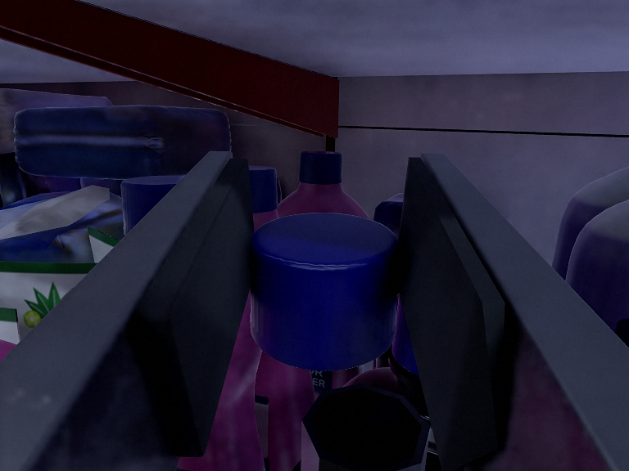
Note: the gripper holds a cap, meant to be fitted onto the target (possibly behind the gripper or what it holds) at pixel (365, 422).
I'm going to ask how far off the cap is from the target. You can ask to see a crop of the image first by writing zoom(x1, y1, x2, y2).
zoom(140, 121, 490, 471)
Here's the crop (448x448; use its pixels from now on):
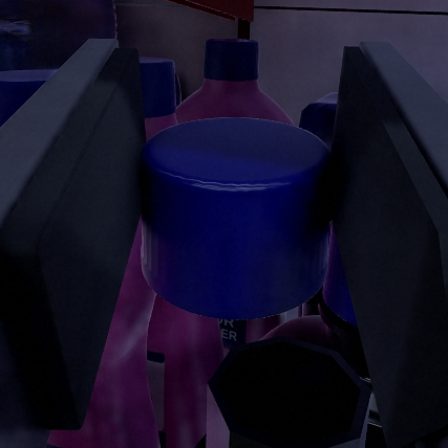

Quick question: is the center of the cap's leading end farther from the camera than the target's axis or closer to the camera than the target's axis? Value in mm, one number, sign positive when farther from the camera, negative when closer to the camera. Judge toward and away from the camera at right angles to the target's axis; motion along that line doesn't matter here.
10.1

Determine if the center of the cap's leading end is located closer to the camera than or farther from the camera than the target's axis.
farther

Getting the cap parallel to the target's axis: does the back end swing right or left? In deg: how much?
0°

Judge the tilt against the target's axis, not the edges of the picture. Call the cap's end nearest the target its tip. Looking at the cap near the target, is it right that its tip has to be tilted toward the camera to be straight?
Yes

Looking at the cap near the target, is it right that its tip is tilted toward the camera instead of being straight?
No

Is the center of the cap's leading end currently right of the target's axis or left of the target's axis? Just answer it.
left

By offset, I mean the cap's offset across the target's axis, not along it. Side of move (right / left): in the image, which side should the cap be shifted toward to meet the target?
Right
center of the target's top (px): [289, 386]
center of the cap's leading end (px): [234, 258]
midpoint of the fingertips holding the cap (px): [236, 119]
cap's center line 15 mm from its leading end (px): [235, 170]

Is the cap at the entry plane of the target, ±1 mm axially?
no
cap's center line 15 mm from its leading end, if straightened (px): [237, 167]
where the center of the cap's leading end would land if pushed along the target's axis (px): [231, 336]
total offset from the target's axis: 13.6 mm
